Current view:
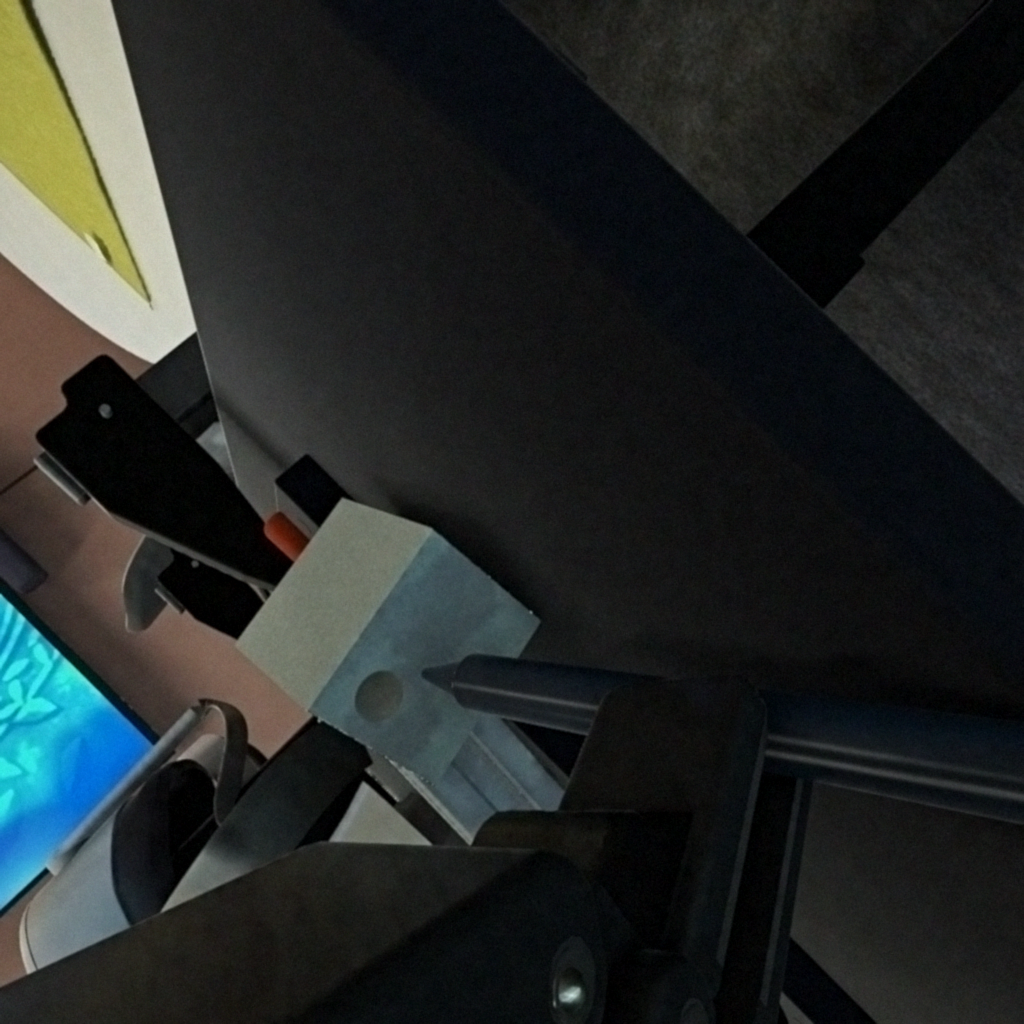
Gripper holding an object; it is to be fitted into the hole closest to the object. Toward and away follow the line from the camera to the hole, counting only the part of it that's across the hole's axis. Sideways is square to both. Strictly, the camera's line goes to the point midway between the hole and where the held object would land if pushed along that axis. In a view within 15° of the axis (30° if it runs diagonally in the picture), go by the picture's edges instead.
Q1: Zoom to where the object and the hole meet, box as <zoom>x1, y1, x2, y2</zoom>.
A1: <zoom>290, 530, 590, 830</zoom>
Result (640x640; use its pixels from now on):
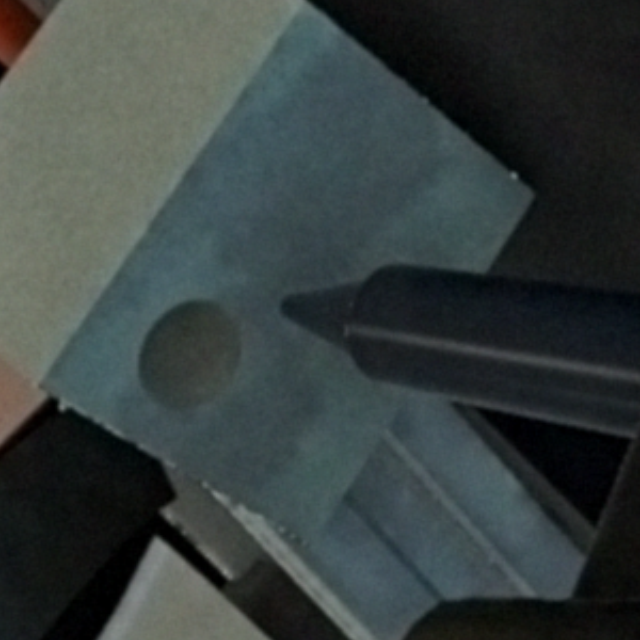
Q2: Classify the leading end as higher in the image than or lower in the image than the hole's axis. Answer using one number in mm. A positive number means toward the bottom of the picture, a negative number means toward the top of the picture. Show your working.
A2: Leading end at (286,306), hole at (190,355)
Gap along the axis ≈ 14.7 mm
Pushed straight in, it lands at (210,258)
Its miss has a component of 90.8 px toward the top of the picture
Scale that way ≈ 10.86 px/mm
Offset = 90.8 / 10.86 = 8.4 mm
Final answer: -8.4
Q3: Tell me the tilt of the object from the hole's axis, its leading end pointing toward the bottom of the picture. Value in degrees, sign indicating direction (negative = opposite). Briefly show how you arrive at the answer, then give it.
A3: Leading end at (286,306)
30 mm back along its center line: (528,346)
If it were straight, that would be at (486,430)
The difference has a component of 94.2 px toward the top of the picture
At about 13.52 px/mm, that's 94.2 / 13.52 = 7.0 mm
Its tail end leans asin(7.0 / 30) = 13° that way, so its leading end points toward the bottom of the picture
Final answer: 13
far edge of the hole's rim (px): (229,380)
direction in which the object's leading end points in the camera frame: [-0.69, 0.04, 0.73]
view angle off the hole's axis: 34 degrees
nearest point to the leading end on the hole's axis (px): (266,410)
